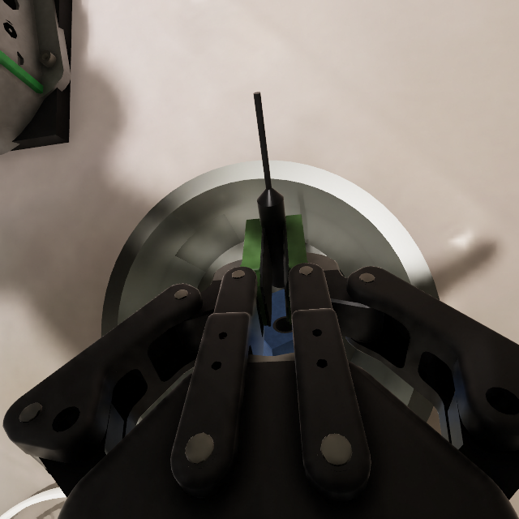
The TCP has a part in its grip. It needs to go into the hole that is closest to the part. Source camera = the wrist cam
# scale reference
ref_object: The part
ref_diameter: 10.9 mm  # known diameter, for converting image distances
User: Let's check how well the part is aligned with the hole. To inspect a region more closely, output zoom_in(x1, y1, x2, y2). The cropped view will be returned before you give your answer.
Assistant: zoom_in(210, 180, 380, 350)
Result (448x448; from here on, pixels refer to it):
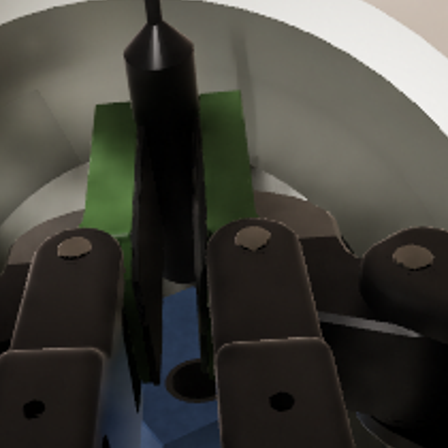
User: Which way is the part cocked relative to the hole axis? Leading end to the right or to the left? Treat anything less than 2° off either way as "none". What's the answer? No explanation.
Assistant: none
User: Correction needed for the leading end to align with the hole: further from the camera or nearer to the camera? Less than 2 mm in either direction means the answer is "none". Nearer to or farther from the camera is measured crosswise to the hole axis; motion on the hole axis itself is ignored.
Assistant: none
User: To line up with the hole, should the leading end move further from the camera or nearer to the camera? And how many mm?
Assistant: 0.5 mm further
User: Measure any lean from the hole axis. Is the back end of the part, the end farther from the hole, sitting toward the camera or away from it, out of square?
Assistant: Toward the camera
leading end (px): [186, 273]
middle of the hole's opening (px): [200, 379]
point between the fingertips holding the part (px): [173, 154]
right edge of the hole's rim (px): [229, 376]
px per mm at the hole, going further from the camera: 3.0
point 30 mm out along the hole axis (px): [184, 254]
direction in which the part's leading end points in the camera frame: [0.13, 0.74, 0.66]
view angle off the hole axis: 52°
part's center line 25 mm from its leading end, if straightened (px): [171, 154]
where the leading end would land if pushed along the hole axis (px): [199, 381]
